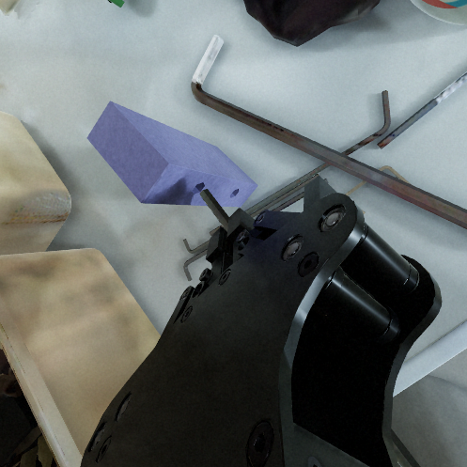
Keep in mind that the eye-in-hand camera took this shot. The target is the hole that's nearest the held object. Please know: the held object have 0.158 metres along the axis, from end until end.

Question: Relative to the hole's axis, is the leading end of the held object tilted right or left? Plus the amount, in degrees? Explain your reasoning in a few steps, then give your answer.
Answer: Leading end at x=203, y=192
50 mm back along its center line: x=268, y=278
If it were straight, that would be at x=278, y=270
The difference has a component of 12.3 px left
At about 2.46 px/mm, that's 12.3 / 2.46 = 5.0 mm
Its tail end leans asin(5.0 / 50) = 6° that way, so its leading end points right
=> right, 6 deg

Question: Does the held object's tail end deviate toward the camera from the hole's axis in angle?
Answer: yes

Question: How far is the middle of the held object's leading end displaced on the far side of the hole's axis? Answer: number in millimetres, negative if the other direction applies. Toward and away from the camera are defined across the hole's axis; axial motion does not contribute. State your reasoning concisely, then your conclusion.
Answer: Leading end at x=203, y=192, hole at x=198, y=188
Gap along the axis ≈ 6.4 mm
Pushed straight in, it lands at x=195, y=183
Its miss has a component of 5.8 px toward the camera
Scale that way ≈ 0.97 px/mm
Offset = 5.8 / 0.97 = 6.0 mm
=> -6.0
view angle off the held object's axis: 59 deg
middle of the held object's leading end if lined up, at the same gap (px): x=206, y=196
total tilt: 7 deg
